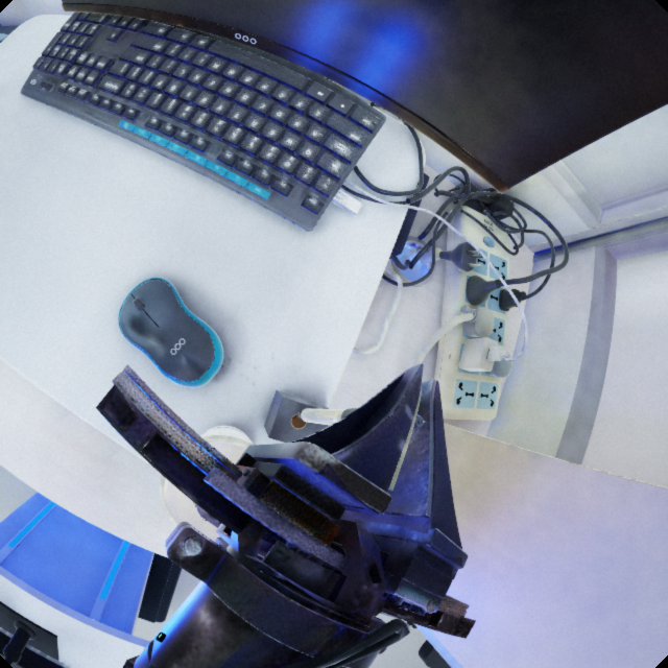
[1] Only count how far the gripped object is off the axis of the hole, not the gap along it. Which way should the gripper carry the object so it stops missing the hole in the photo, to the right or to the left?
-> It should carry it to the left.
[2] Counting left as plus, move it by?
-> 2.3 mm
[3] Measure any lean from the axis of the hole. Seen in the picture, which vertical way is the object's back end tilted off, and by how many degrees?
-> Up, 10°
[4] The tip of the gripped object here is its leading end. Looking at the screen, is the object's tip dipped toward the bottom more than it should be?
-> Yes
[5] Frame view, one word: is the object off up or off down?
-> up
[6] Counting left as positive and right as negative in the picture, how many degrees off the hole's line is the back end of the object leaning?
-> -7°
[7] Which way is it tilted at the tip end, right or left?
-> left
